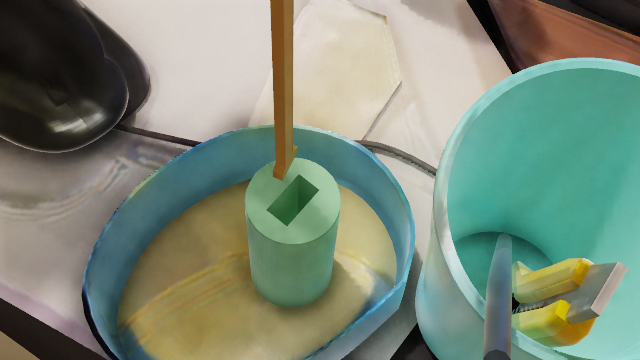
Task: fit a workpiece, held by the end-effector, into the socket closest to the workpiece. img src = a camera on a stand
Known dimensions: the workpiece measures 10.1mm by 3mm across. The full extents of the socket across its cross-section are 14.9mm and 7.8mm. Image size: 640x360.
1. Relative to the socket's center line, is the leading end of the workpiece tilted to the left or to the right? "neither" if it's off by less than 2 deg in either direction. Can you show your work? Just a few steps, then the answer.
Leading end at (285, 164)
50 mm back along its center line: (284, 64)
If it were straight, that would be at (285, 66)
The difference has a component of 1.4 px to the left
At about 4.39 px/mm, that's 1.4 / 4.39 = 0.3 mm
Its top leans asin(0.3 / 50) = 0° that way
Answer: neither

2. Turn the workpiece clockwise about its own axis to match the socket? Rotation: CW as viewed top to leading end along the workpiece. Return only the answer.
yes

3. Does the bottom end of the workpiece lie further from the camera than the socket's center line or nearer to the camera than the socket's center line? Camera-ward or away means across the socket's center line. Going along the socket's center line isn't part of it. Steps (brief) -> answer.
Leading end at (285, 164), socket at (292, 199)
Gap along the axis ≈ 11.4 mm
Pushed straight in, it lands at (285, 182)
Its miss has a component of 17.5 px further from the camera
Scale that way ≈ 3.16 px/mm
Offset = 17.5 / 3.16 = 5.5 mm
Answer: further

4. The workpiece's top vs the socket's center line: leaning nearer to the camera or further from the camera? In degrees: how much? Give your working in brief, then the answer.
Leading end at (285, 164)
50 mm back along its center line: (284, 64)
If it were straight, that would be at (285, 66)
The difference has a component of 1.3 px further from the camera
At about 3.72 px/mm, that's 1.3 / 3.72 = 0.3 mm
Its top leans asin(0.3 / 50) = 0° that way
Answer: 0 deg

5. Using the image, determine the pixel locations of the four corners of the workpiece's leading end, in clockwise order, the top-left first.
(287, 148), (297, 152), (282, 181), (272, 177)

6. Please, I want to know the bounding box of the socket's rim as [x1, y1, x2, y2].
[265, 174, 320, 226]

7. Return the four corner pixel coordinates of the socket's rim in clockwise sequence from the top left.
(298, 174), (320, 189), (287, 226), (265, 210)

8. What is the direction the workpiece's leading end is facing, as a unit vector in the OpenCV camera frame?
[-0.03, 0.44, 0.90]

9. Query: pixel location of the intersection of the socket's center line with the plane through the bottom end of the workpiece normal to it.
(293, 182)
